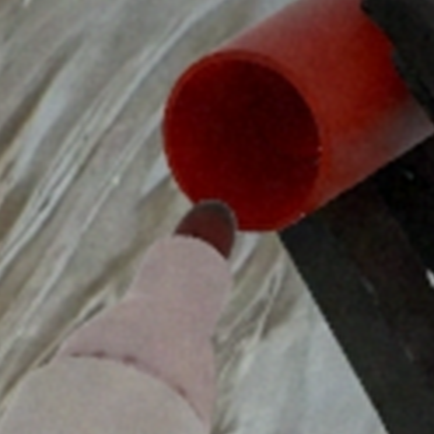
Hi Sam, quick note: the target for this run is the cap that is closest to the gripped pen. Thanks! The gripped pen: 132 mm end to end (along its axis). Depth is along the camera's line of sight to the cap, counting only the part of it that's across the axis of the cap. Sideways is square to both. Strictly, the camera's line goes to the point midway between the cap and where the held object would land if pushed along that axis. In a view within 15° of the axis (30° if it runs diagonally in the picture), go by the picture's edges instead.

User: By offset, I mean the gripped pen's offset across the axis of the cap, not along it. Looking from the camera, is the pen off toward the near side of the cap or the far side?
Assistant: Near side
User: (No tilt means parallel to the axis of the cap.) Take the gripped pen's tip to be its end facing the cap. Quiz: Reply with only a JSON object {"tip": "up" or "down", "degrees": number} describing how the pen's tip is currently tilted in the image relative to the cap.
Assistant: {"tip": "up", "degrees": 21}
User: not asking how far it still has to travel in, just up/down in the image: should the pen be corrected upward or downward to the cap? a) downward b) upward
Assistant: b
